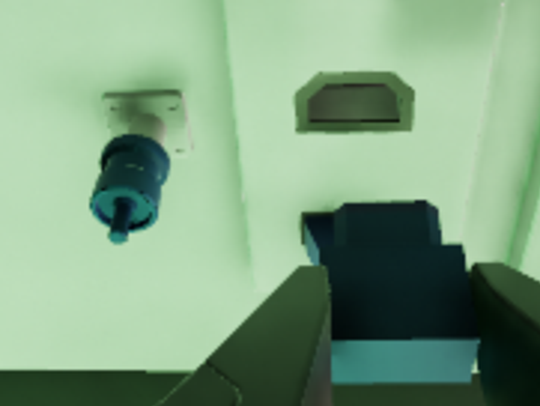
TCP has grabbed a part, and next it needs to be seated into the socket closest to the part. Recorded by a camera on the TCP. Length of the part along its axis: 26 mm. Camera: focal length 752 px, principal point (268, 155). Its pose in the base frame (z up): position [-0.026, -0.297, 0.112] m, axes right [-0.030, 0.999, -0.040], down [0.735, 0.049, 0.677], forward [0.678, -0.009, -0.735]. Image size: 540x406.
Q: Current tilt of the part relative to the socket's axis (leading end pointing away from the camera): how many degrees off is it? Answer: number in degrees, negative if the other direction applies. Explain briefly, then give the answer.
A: Leading end at (385, 216)
20 mm back along its center line: (395, 323)
If it were straight, that would be at (395, 319)
The difference has a component of 4.5 px away from the camera
At about 4.07 px/mm, that's 4.5 / 4.07 = 1.1 mm
Its back end leans asin(1.1 / 20) = 3° that way, so its leading end points towards the camera
So: -3

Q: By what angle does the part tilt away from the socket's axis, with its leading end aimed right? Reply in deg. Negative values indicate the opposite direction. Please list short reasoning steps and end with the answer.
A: Leading end at (385, 216)
20 mm back along its center line: (395, 323)
If it were straight, that would be at (395, 319)
The difference has a component of 0.8 px left
At about 7.02 px/mm, that's 0.8 / 7.02 = 0.1 mm
Its back end leans asin(0.1 / 20) = 0° that way
So: 0

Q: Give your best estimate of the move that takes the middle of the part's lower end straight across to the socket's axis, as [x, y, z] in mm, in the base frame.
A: [3.3, -3.2, 0.0]

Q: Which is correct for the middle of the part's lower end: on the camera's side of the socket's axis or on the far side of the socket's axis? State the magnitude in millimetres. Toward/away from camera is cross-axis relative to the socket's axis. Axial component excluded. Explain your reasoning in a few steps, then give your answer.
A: Leading end at (385, 216), socket at (354, 103)
Gap along the axis ≈ 33.2 mm
Pushed straight in, it lands at (372, 91)
Its miss has a component of 10.5 px towards the camera
Scale that way ≈ 3.99 px/mm
Offset = 10.5 / 3.99 = 2.6 mm
So: camera's side, 2.6 mm

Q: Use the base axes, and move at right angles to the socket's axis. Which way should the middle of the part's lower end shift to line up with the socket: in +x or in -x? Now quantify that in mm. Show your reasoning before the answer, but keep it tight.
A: Move right ≈ -3.8 mm, along [-0.18, 0.98, 0.00]
Move away from the camera ≈ 2.6 mm, along [0.98, 0.18, 0.00]
x: -3.8 × -0.18 + 2.6 × 0.98 = 3.2 mm
So: +x, 3.2 mm

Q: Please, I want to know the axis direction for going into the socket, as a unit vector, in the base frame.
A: [0.00, 0.00, -1.00]

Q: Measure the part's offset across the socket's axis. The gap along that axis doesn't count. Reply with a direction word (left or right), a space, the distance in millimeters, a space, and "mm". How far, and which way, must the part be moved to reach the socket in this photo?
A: left 3.8 mm

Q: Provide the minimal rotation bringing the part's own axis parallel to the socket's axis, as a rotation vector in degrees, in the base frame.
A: [0, -3, 0]
